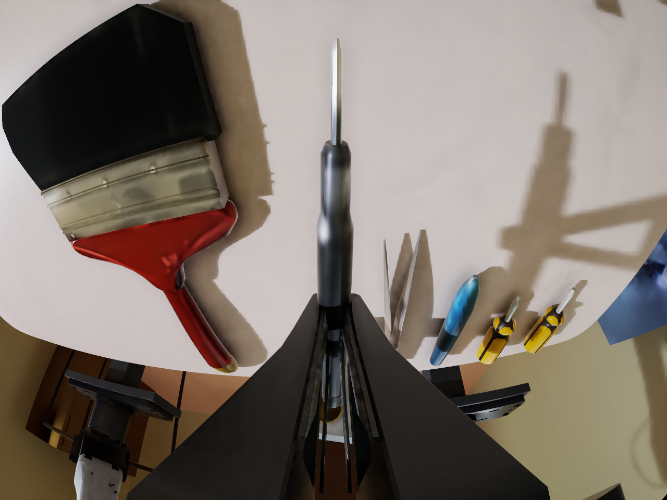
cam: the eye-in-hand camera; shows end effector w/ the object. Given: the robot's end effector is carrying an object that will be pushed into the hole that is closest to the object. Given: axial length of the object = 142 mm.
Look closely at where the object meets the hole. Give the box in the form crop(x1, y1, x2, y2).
crop(280, 350, 380, 450)
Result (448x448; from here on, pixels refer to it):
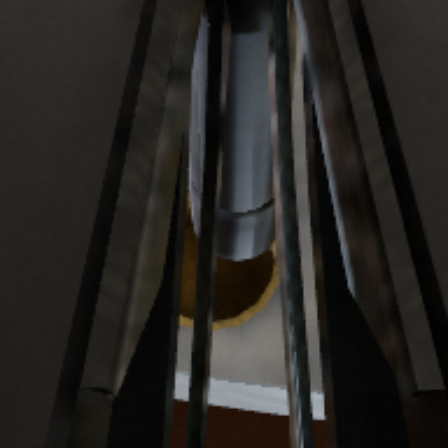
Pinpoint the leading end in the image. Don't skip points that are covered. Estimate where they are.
[237, 218]
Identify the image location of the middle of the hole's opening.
[210, 256]
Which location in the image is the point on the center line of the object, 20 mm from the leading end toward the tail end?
[238, 137]
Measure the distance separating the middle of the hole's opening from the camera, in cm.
15.6 cm
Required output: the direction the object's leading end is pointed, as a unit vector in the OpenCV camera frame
[-0.01, 0.79, 0.61]
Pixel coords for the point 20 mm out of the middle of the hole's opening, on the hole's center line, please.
[195, 199]
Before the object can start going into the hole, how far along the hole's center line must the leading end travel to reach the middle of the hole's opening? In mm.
6 mm
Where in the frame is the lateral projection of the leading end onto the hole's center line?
[205, 239]
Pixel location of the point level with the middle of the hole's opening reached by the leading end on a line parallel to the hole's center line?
[240, 235]
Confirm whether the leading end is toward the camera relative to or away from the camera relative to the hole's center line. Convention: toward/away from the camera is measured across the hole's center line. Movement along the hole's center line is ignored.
Away
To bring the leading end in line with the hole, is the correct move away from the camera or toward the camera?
Toward
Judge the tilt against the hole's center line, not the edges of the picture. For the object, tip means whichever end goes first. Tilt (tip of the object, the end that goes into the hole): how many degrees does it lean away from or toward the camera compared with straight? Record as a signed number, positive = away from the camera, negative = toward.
-4.1°
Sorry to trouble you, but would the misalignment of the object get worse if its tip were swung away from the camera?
No
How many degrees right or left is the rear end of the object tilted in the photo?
4.5° right.
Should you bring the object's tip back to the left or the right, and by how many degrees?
The right, 4.5°
